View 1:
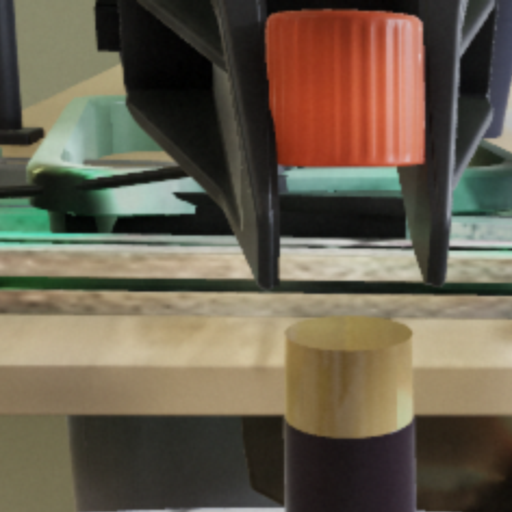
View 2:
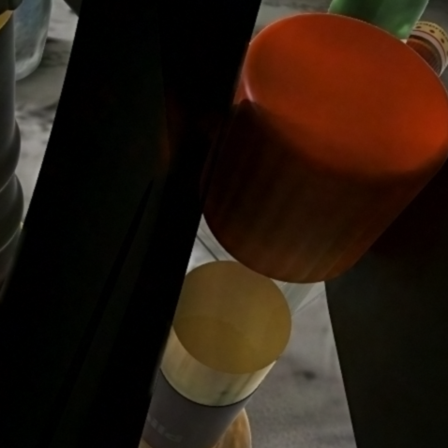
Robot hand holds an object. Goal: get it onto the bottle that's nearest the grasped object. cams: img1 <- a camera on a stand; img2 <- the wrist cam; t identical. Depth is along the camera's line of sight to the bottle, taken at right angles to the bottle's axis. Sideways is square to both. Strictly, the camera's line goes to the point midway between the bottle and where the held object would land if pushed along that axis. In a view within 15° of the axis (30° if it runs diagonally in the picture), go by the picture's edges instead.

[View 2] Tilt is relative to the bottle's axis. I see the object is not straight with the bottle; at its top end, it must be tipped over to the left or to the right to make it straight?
It must be tipped to the left.

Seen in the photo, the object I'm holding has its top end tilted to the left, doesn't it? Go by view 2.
No

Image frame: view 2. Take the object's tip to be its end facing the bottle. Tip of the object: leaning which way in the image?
Left

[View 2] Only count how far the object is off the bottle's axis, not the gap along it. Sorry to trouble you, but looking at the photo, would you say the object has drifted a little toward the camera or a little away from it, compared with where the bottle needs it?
away

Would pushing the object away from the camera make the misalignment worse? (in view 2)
Yes

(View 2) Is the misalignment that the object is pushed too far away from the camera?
Yes

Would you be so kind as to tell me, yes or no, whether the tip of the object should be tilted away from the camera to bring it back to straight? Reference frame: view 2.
No
